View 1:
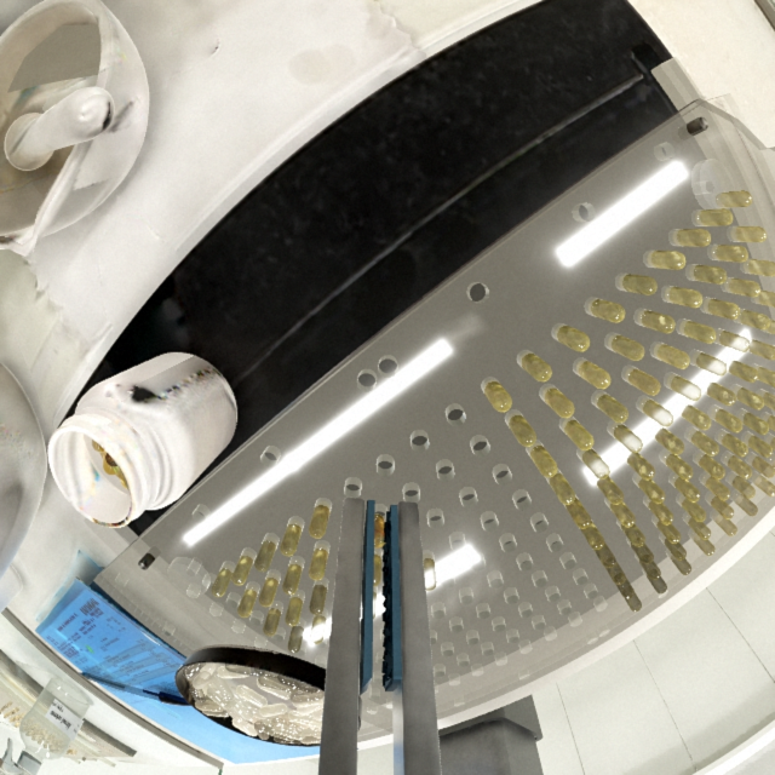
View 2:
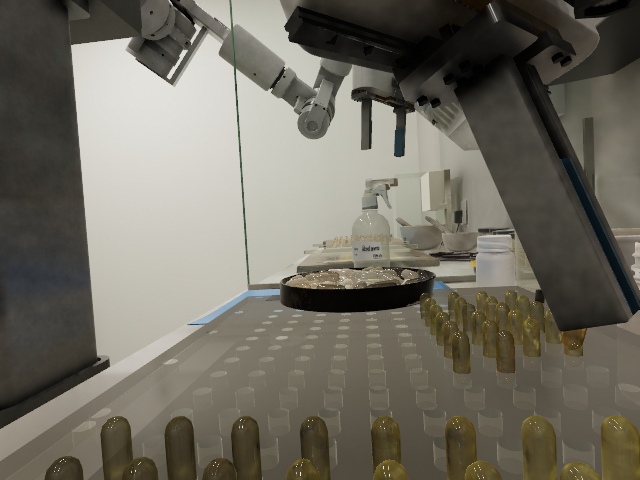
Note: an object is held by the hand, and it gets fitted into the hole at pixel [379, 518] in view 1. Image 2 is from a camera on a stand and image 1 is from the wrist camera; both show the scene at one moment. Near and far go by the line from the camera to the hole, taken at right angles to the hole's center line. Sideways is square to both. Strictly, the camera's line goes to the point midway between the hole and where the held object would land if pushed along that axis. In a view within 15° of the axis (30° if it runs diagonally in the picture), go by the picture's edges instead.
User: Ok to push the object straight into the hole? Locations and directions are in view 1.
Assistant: No. Tilt the object's back end 14.0 degrees further from the camera, pivoting on its leading end. Shift the object 1.0 mm to the right and 5.8 mm further from the camera. Then slide it straight in.
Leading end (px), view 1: [376, 518]
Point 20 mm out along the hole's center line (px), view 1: [377, 552]
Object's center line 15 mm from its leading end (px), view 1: [376, 536]
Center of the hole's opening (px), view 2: [551, 369]
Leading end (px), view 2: [570, 348]
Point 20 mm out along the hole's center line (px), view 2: [549, 313]
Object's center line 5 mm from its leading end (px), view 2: [573, 335]
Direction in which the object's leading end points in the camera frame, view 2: [-0.08, 0.97, 0.24]
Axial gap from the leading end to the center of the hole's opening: 8.4 mm
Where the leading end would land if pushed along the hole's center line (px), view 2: [570, 372]
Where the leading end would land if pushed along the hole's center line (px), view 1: [377, 505]
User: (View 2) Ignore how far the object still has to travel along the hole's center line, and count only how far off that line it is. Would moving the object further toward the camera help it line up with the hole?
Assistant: No
